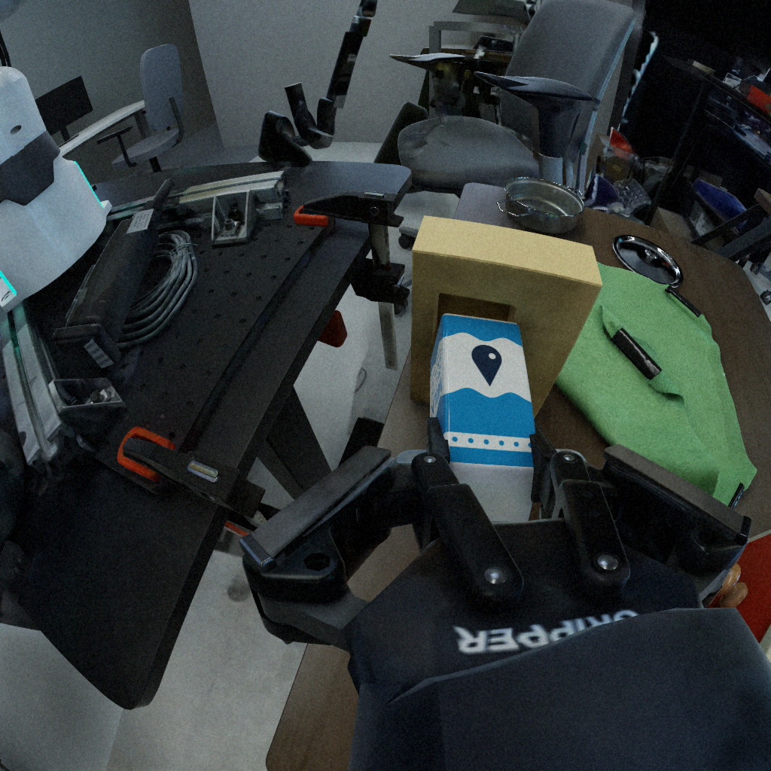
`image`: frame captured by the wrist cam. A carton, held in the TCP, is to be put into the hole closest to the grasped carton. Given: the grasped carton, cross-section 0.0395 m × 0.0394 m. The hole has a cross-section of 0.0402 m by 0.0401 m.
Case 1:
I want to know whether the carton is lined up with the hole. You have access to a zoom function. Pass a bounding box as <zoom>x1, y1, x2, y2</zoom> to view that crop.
<zoom>360, 230, 650, 520</zoom>
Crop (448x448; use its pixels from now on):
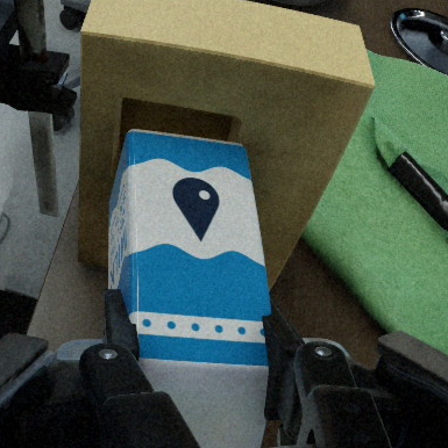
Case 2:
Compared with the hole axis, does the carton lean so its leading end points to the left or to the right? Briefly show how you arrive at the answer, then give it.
Leading end at [173, 171]
50 mm back along its center line: [182, 304]
If it were straight, that would be at [154, 299]
The difference has a component of 28.9 px to the right
At about 3.43 px/mm, that's 28.9 / 3.43 = 8.4 mm
Its rear end leans asin(8.4 / 50) = 10° that way, so its leading end points to the left
Answer: Left
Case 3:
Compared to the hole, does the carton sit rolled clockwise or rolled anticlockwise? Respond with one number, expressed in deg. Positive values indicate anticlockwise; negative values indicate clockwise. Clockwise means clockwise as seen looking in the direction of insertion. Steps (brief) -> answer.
Across its leading end, its midline runs from [117, 165] to [226, 177]
Matched to the hole, that would run from [117, 169] to [228, 174]
So it's rolled about 6° clockwise
Answer: -6
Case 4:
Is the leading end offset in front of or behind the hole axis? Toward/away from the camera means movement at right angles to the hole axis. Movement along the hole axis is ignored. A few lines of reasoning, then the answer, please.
Leading end at [173, 171], hole at [172, 150]
Gap along the axis ≈ 3.6 mm
Pushed straight in, it lands at [174, 163]
Its miss has a component of 12.7 px away from the viewer
Scale that way ≈ 2.03 px/mm
Offset = 12.7 / 2.03 = 6.3 mm
Answer: Behind
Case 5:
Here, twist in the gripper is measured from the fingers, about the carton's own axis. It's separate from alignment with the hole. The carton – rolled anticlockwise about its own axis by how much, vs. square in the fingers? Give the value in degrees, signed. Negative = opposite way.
-7
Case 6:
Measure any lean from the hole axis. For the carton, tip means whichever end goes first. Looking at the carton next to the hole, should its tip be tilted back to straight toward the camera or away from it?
Its tip should be tilted back away from the camera.
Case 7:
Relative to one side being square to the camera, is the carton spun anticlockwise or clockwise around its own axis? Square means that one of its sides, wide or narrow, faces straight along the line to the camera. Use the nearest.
Clockwise
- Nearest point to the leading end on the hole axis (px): [171, 158]
